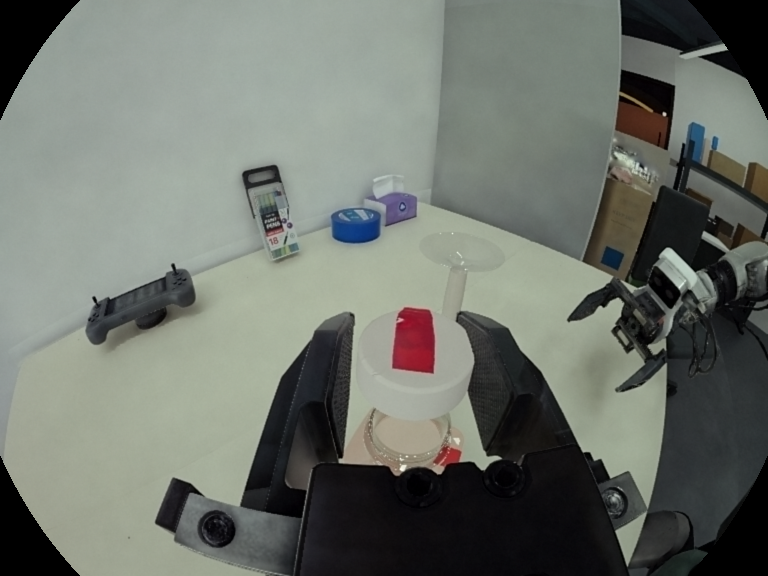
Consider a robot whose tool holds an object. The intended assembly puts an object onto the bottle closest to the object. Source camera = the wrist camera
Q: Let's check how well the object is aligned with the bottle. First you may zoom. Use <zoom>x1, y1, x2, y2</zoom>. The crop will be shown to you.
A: <zoom>310, 290, 500, 480</zoom>
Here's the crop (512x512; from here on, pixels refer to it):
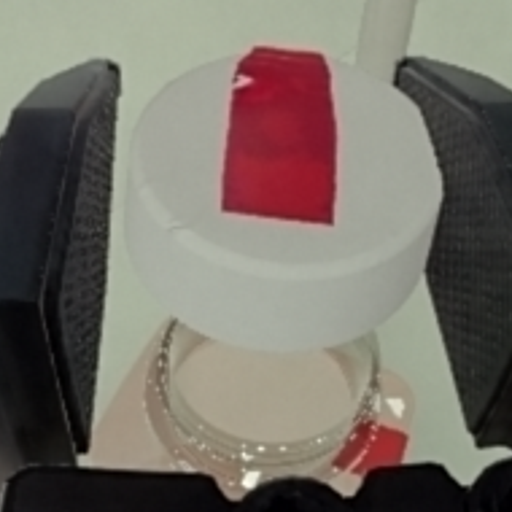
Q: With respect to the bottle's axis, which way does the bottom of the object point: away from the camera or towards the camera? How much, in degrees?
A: 0°
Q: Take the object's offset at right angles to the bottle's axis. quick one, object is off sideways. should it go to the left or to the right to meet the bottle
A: to the right
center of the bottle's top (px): [272, 350]
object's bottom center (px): [278, 221]
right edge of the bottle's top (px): [382, 365]
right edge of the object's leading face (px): [429, 241]
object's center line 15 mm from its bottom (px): [290, 141]
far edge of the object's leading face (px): [295, 119]
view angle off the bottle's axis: 31°
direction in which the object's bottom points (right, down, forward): [-0.02, 0.83, 0.56]
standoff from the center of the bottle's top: 30 mm
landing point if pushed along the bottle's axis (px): [260, 340]
